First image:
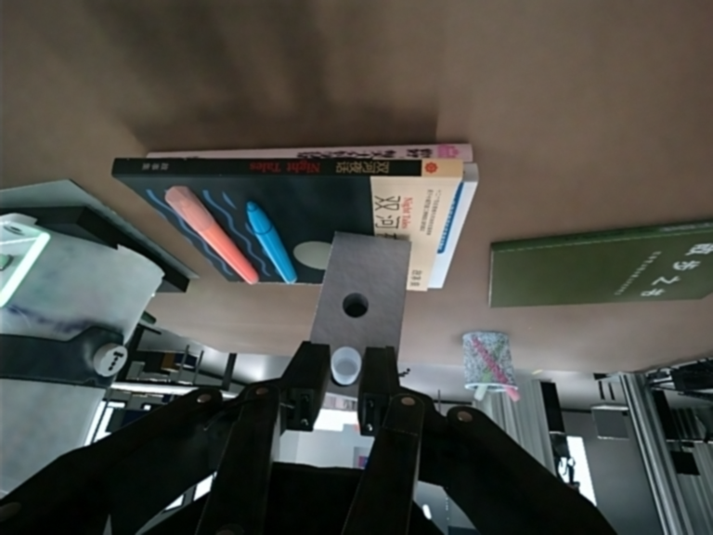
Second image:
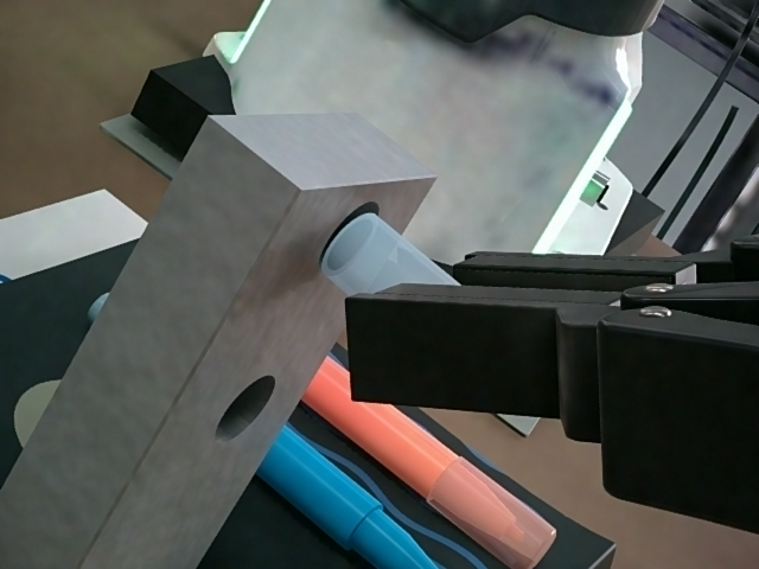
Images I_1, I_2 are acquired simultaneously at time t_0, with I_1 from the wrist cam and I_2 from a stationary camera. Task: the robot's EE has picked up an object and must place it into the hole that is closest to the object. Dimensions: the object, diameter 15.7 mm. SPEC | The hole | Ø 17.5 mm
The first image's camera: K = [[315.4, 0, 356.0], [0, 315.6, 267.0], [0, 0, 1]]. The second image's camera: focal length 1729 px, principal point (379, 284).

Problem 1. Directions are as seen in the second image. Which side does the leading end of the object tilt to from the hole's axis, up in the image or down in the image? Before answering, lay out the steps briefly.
Leading end at (350, 244)
10 mm back along its center line: (386, 275)
If it were straight, that would be at (388, 275)
The difference has a component of 1.7 px down in the image
At about 5.2 px/mm, that's 1.7 / 5.2 = 0.3 mm
Its back end leans asin(0.3 / 10) = 2° that way, so its leading end points up in the image
Answer: Up

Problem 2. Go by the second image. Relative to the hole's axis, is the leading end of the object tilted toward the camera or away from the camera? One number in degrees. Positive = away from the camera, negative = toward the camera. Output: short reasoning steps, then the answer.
If it were straight, the object would be seen about 70° from end-on
It's seen about 66° from end-on
Its back end leans 70 - 66 = 4° toward the camera, so its leading end points away from the camera
Answer: 4

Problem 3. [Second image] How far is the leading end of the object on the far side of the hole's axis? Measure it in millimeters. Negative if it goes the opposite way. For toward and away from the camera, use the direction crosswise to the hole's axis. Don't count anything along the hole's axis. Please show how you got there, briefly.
Leading end at (350, 244), hole at (349, 238)
Gap along the axis ≈ 1.6 mm
Pushed straight in, it lands at (343, 239)
Its miss has a component of 2.8 px toward the camera
Scale that way ≈ 1.77 px/mm
Offset = 2.8 / 1.77 = 1.6 mm
Answer: -1.6
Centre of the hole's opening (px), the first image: (342, 371)
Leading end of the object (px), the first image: (345, 371)
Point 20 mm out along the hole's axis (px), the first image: (340, 365)
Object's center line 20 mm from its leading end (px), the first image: (346, 365)
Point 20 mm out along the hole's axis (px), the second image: (425, 299)
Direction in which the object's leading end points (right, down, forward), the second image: [-0.70, -0.60, 0.38]
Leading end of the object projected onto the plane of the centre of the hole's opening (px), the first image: (345, 371)
